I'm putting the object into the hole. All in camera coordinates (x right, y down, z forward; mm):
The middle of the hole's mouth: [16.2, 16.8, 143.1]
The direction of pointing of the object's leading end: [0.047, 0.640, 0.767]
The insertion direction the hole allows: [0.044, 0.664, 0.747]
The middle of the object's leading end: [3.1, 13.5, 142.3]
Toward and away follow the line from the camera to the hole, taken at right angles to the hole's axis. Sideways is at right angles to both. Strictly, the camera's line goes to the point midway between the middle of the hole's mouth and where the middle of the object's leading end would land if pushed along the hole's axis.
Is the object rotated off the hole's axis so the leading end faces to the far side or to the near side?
far side
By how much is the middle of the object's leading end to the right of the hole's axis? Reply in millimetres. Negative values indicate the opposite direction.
-13
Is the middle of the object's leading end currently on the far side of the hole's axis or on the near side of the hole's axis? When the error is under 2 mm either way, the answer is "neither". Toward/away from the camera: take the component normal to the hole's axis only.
neither
